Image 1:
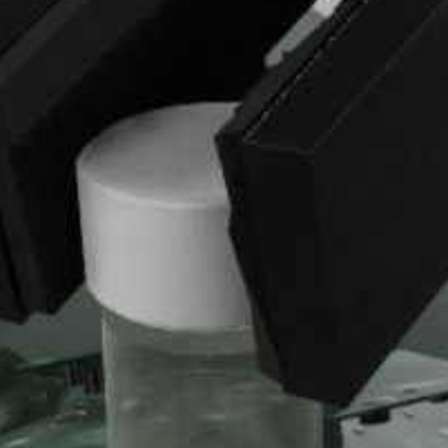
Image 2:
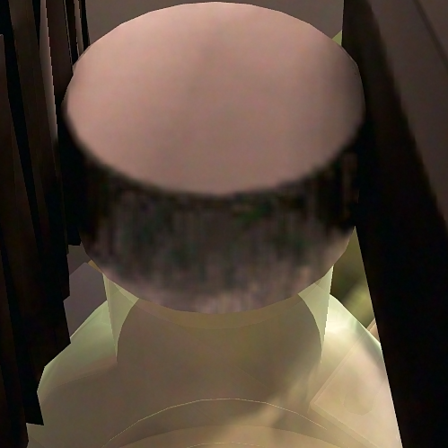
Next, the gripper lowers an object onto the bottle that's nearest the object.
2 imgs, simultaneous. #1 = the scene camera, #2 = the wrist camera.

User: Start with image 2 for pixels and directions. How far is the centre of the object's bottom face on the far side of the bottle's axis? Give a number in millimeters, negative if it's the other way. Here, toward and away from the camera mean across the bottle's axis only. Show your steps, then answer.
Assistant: Image 2: bottom at (216, 204), bottle at (217, 225)
Image 1: bottom at (211, 277), bottle at (211, 306)
Let g be the gap along the axis, d the offset away from image 2's camera, and s the offset to the right in image 2
s ≈ -0.1 mm
In image 2 it looks 1.8 mm out along the axis: 0.63 g + 0.78 d = 1.8
In image 1 it looks 2.9 mm out along the axis: 0.91 g - 0.37 d + 0.22 s = 2.9
Solving: g = 3.1 mm, d = -0.2 mm
=> -0.2
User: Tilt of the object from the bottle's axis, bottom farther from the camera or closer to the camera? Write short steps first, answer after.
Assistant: If it were straight, the object would be seen about 40° from end-on
It's seen about 43° from end-on
Its top leans 43 - 40 = 3° farther from the camera, so its bottom points closer to the camera
=> closer
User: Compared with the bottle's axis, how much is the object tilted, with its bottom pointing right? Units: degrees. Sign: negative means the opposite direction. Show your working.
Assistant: Bottom at (216, 204)
10 mm back along its center line: (215, 121)
If it were straight, that would be at (215, 125)
The difference has a component of 1.0 px right
At about 12.19 px/mm, that's 1.0 / 12.19 = 0.1 mm
Its top leans asin(0.1 / 10) = 1° that way, so its bottom points left
=> -1
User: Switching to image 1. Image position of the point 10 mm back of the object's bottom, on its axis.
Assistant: (206, 185)
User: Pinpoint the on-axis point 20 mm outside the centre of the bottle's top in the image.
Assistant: (205, 118)
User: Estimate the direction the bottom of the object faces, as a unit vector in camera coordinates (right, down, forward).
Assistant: [0.08, 0.89, 0.44]
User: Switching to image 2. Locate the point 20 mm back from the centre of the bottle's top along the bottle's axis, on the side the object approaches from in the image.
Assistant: (214, 59)
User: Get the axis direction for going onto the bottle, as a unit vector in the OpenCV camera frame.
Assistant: [-0.02, 0.73, 0.68]
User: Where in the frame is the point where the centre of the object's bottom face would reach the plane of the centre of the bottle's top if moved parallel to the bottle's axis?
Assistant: (216, 227)
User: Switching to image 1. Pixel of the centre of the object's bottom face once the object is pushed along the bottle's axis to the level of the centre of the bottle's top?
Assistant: (212, 305)
